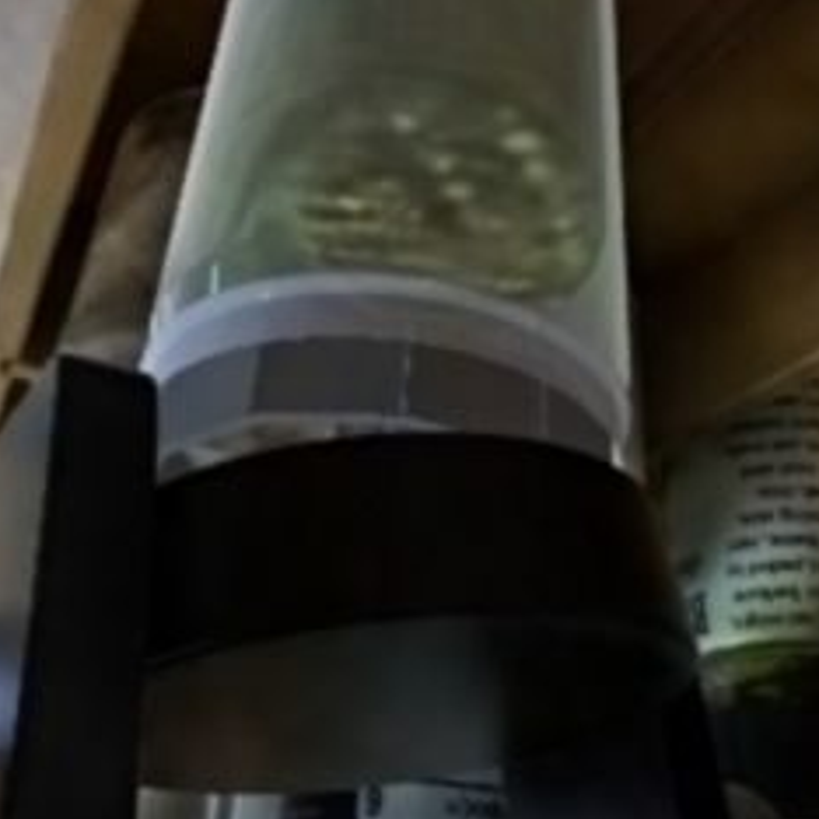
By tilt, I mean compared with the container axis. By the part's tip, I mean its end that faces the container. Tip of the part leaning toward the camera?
No

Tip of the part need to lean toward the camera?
Yes

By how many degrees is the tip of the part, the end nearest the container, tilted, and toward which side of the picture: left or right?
12° to the left

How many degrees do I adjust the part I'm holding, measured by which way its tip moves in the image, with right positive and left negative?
12°

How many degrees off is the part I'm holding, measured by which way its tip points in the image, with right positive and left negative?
-12°

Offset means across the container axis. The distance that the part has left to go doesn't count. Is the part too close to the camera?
Yes.

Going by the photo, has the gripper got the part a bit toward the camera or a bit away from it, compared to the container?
A bit toward the camera, 4 mm.

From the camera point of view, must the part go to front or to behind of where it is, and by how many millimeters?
To behind, 4 mm
